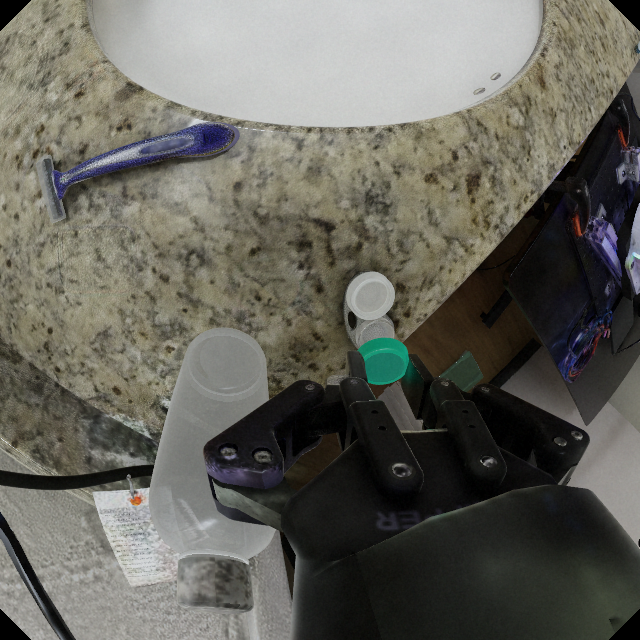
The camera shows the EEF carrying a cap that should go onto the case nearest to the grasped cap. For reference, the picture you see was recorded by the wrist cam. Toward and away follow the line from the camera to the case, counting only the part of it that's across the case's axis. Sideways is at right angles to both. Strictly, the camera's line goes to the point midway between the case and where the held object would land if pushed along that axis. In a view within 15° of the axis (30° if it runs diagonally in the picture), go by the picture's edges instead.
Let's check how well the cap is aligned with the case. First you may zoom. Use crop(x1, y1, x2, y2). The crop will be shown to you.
crop(310, 280, 440, 410)
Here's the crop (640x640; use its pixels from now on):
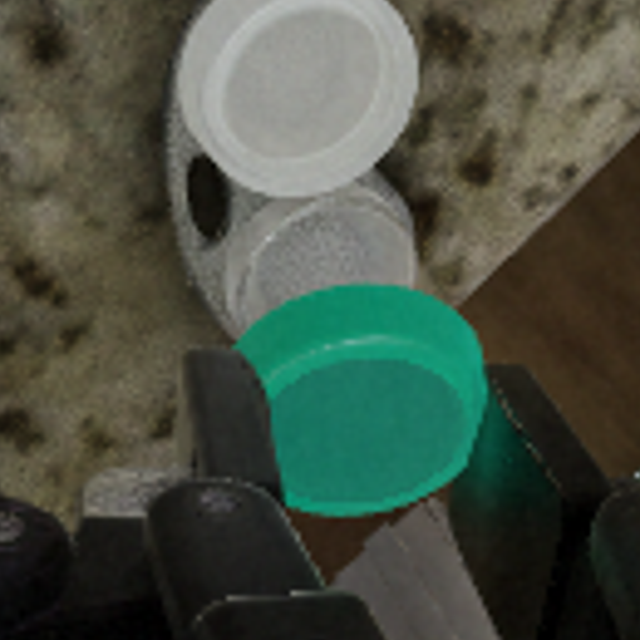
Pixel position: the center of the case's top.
(328, 285)
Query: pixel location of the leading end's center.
(351, 381)
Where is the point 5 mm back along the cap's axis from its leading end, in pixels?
(356, 412)
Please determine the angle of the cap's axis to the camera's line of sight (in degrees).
46°
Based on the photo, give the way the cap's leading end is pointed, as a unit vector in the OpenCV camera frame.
[0.04, -0.62, 0.79]
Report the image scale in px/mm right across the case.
7.1
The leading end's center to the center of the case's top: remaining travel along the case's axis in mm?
34.3 mm
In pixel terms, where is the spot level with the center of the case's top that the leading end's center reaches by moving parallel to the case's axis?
(257, 237)
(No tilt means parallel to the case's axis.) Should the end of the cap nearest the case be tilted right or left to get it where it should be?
left
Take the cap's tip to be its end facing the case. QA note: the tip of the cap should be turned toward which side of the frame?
Left
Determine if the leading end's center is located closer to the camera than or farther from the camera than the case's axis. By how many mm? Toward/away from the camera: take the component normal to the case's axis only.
Closer, 13.9 mm
